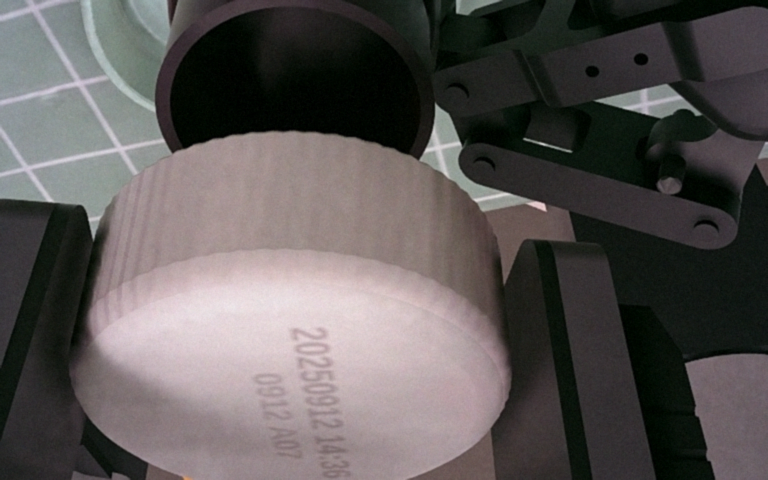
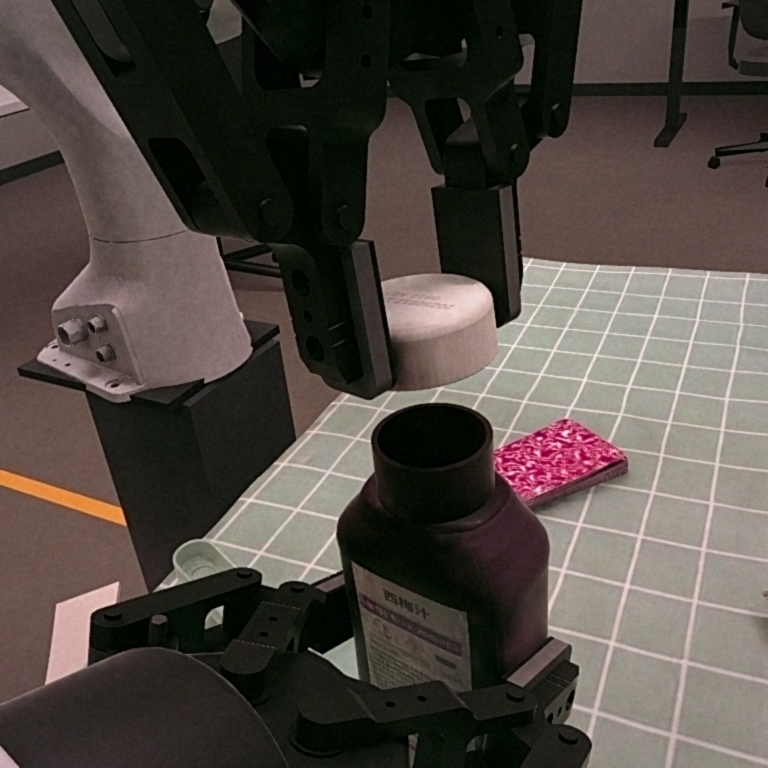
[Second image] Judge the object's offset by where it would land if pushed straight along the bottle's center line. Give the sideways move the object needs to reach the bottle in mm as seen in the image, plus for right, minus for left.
+1.5 mm
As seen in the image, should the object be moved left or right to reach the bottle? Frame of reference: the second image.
Right
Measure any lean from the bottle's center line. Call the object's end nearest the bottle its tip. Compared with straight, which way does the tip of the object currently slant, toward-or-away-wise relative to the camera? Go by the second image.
Toward the camera
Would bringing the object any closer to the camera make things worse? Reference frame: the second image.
Yes
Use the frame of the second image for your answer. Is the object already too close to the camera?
Yes
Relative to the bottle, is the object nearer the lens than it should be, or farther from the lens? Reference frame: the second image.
Nearer
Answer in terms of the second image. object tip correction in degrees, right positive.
-4
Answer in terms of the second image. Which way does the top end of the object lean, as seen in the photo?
Left
